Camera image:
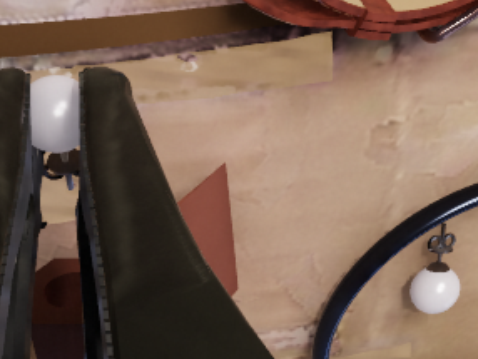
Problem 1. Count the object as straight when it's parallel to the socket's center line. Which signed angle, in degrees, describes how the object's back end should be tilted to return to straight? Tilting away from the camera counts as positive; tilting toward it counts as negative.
+15°
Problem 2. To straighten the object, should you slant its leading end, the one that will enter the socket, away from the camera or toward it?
toward
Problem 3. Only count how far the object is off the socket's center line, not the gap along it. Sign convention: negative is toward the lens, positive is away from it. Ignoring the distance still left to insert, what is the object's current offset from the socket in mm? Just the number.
-2
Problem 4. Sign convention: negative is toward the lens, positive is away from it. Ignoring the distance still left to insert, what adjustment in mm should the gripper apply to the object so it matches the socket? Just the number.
2
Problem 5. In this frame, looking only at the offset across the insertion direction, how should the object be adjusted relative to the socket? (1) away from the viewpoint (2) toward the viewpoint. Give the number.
1
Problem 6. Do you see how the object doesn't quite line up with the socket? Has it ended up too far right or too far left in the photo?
It's ended up too far right.
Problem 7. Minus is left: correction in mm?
-2 mm
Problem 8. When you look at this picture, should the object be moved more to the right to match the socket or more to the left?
left
